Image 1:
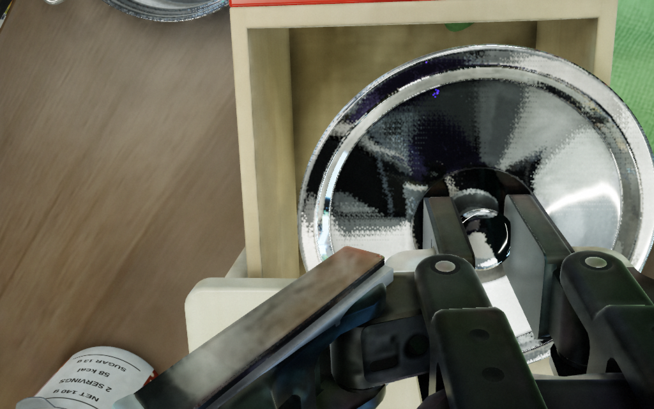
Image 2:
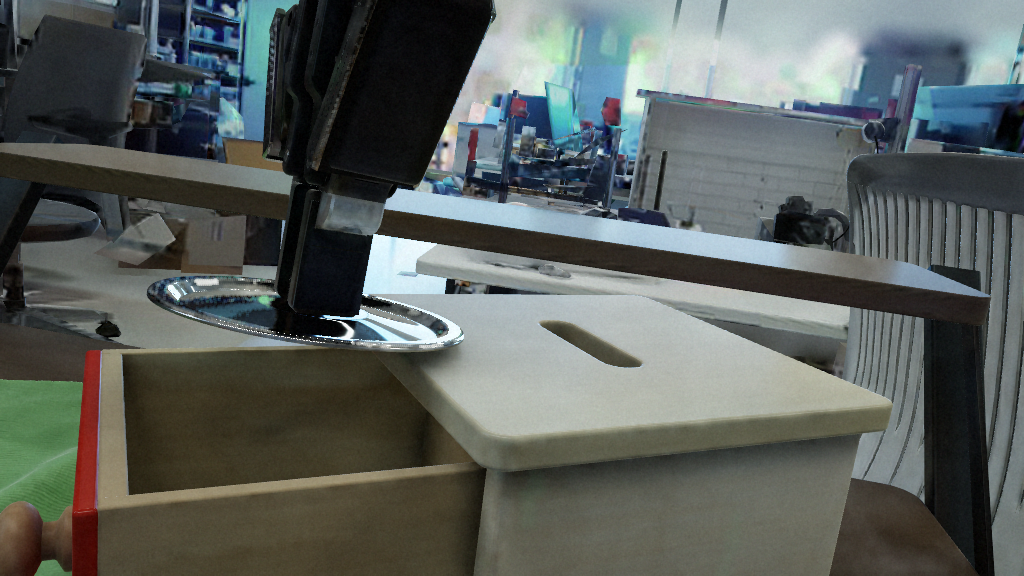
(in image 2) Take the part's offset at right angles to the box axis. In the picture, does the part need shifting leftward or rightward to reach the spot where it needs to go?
It needs shifting rightward.
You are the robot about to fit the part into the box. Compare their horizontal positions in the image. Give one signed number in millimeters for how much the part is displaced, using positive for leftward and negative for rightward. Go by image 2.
+5.7 mm
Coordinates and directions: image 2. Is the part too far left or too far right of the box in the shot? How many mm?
Left, 5.7 mm
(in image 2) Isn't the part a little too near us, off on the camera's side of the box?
No
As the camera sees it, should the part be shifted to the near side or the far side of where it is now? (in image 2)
the near side
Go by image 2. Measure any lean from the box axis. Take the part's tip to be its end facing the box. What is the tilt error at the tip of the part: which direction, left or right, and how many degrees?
Left, 4°
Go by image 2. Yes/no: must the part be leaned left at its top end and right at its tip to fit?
yes
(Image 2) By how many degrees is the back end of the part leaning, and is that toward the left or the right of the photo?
4°, toward the right.
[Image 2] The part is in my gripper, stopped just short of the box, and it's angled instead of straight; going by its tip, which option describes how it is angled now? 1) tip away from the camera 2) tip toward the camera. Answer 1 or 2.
2
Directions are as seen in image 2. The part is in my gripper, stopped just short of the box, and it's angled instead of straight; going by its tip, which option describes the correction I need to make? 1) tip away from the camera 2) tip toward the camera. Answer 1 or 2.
1
